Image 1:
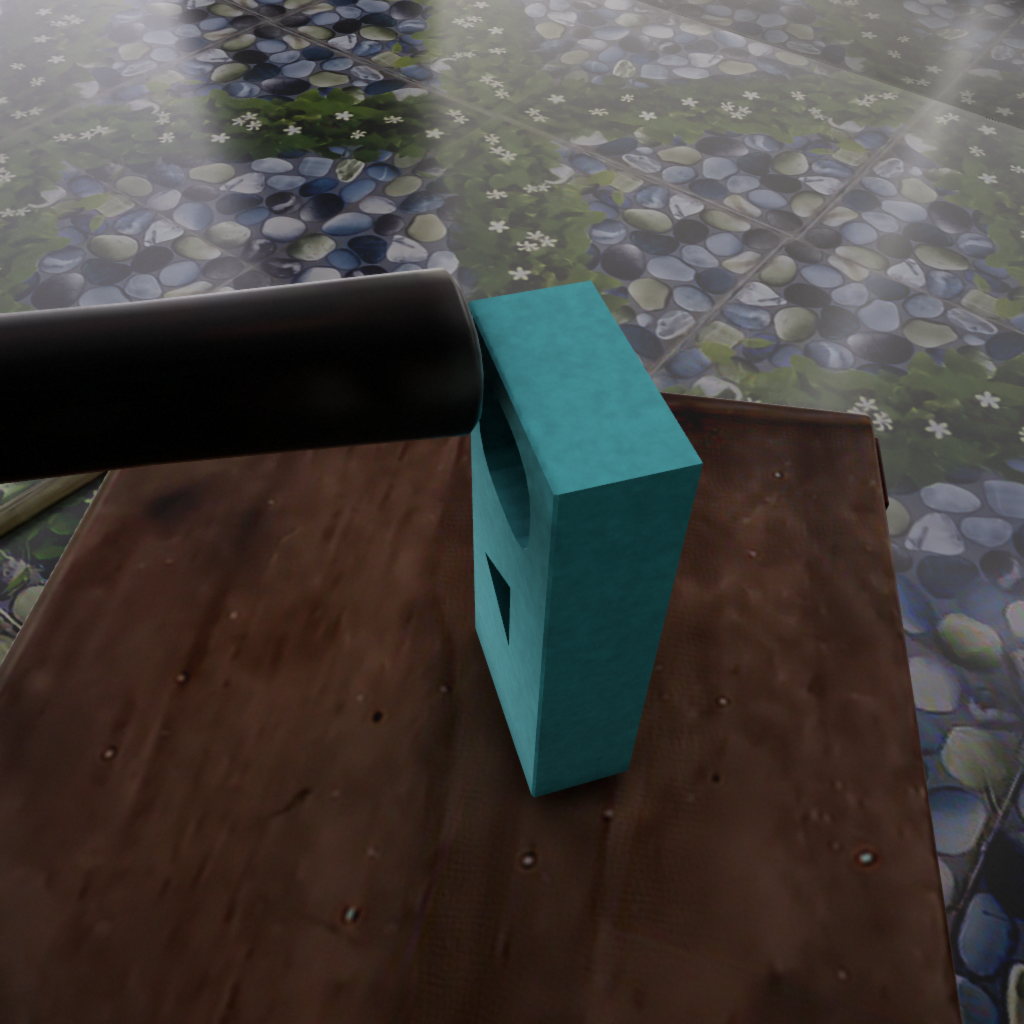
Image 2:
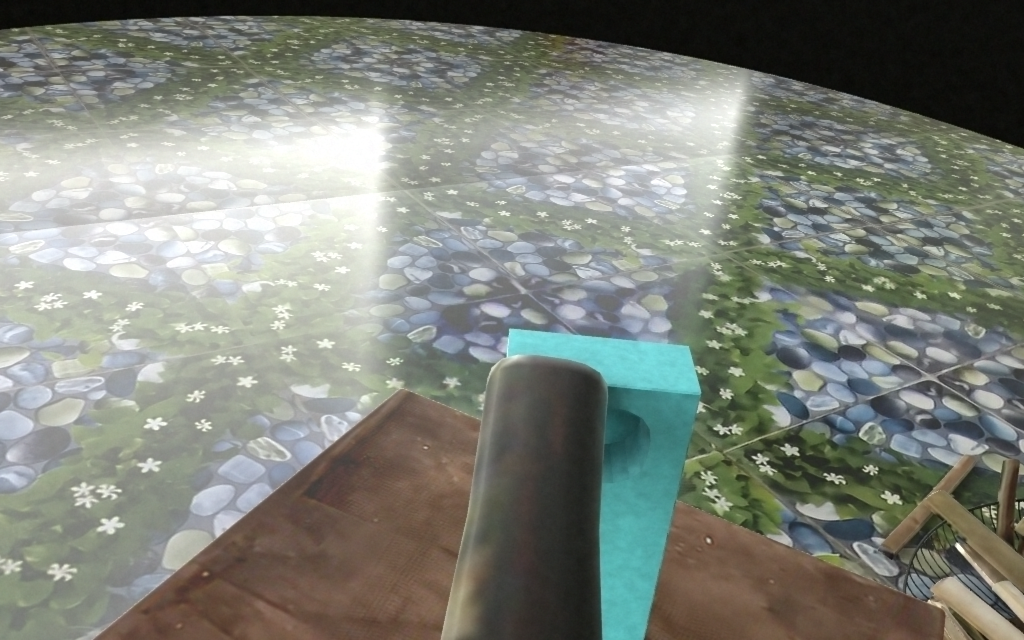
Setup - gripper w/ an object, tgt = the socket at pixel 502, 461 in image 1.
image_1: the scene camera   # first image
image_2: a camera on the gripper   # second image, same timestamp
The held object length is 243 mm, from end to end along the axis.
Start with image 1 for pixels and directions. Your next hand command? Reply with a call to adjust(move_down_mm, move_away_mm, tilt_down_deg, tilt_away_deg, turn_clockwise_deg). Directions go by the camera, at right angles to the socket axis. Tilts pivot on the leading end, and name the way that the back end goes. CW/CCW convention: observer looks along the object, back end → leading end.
adjust(19.9, 2.0, 4, 0, 0)
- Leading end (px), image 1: (466,349)
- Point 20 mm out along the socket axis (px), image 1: (389,485)
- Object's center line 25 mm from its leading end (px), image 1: (316,365)
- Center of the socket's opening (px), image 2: (587,444)
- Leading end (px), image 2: (546,393)
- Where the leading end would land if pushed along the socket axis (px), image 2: (546,386)
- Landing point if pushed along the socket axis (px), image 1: (482,346)
